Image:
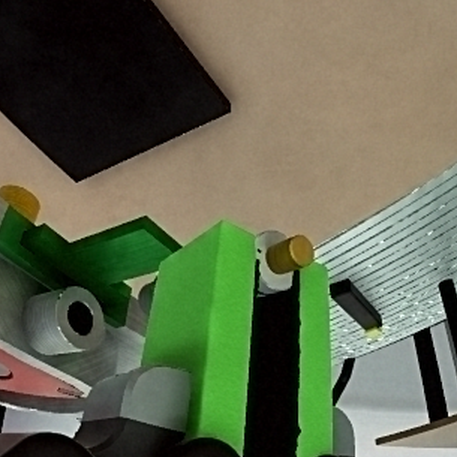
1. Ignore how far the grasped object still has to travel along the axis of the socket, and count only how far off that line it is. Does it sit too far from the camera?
Yes.
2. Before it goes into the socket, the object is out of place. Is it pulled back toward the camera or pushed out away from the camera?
Pushed out
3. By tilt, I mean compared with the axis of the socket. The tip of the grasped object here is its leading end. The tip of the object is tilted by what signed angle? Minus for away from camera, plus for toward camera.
-25°
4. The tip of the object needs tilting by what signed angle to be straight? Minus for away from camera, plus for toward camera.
+25°
